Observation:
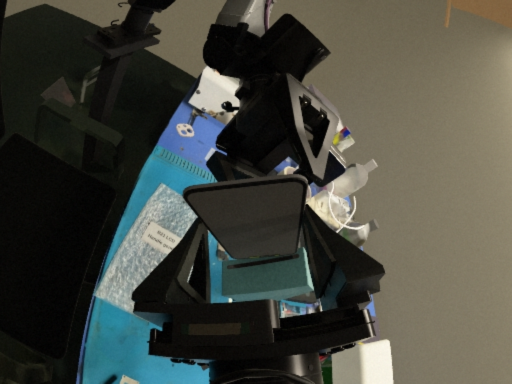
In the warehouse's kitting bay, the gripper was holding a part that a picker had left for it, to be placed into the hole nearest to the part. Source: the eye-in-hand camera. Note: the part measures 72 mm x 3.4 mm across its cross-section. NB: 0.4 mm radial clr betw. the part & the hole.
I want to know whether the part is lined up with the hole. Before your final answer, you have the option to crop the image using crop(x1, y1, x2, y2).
crop(140, 110, 390, 360)
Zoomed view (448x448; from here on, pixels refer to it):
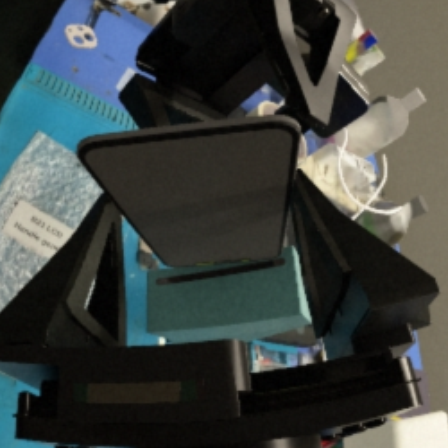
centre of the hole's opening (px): (217, 273)
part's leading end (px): (223, 261)
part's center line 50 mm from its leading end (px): (214, 235)

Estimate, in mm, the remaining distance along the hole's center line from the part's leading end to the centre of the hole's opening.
Hard to tell at this size: probably 0 to 24 mm. A closer look would settle it.
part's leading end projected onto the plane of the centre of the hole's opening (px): (227, 265)

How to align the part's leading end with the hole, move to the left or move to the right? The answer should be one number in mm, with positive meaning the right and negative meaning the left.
-7

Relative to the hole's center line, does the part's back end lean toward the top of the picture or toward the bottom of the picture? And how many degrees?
down, 3°

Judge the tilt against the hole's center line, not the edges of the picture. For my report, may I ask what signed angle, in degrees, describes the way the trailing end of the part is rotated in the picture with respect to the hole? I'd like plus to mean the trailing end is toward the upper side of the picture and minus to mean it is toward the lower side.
-3°

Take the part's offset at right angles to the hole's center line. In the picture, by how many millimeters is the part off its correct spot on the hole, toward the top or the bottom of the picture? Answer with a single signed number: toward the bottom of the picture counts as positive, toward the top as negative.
-4 mm
